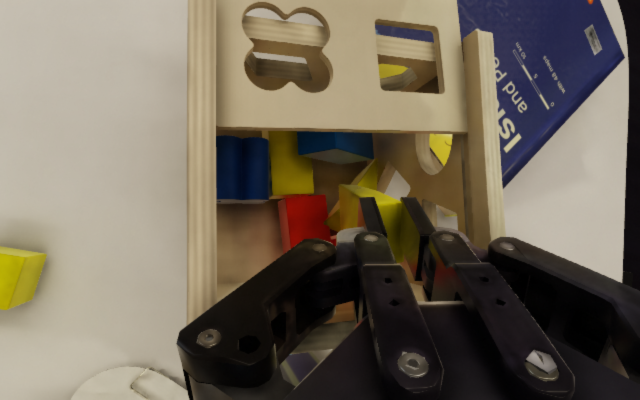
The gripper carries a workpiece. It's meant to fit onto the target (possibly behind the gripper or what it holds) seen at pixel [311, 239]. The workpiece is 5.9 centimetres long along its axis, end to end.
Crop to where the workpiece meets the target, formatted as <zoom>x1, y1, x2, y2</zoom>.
<zoom>260, 60, 550, 350</zoom>
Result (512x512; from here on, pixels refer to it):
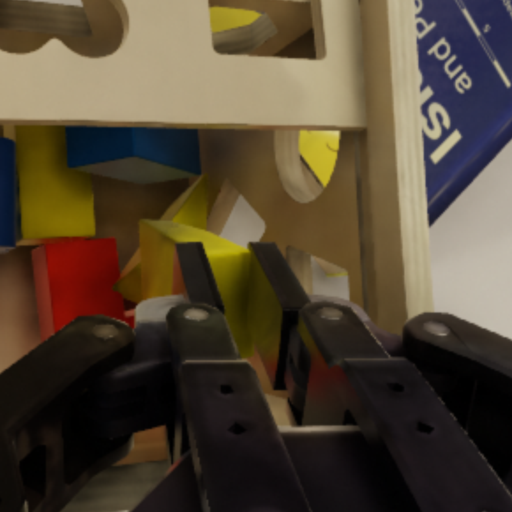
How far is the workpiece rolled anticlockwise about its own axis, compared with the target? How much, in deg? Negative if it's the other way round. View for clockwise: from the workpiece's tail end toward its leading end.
1
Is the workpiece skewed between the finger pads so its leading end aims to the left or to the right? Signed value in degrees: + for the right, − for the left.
-14
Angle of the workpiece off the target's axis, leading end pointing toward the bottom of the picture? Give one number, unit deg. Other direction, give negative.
-16
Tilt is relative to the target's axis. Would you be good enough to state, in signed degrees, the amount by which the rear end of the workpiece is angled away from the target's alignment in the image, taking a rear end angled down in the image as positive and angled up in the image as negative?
+16°
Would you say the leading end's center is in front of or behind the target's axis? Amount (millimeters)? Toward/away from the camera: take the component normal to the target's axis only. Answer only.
behind, 18.5 mm
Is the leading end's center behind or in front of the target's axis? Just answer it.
behind
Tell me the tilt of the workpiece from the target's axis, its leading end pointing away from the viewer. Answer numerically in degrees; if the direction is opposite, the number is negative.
4
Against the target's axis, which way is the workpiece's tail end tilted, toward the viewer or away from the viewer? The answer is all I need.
toward
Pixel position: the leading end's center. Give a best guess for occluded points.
(158, 258)
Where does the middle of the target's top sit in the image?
(90, 317)
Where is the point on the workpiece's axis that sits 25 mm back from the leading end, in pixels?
(184, 275)
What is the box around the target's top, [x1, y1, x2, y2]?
[44, 236, 134, 402]
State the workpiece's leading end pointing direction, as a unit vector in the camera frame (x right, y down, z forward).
[-0.24, -0.20, 0.95]
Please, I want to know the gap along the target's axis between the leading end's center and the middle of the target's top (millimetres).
27.3 mm
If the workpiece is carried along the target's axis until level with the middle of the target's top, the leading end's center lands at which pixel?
(132, 263)
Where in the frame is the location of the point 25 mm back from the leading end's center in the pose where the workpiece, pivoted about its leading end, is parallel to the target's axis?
(188, 252)
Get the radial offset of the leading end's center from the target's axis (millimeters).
26.9 mm
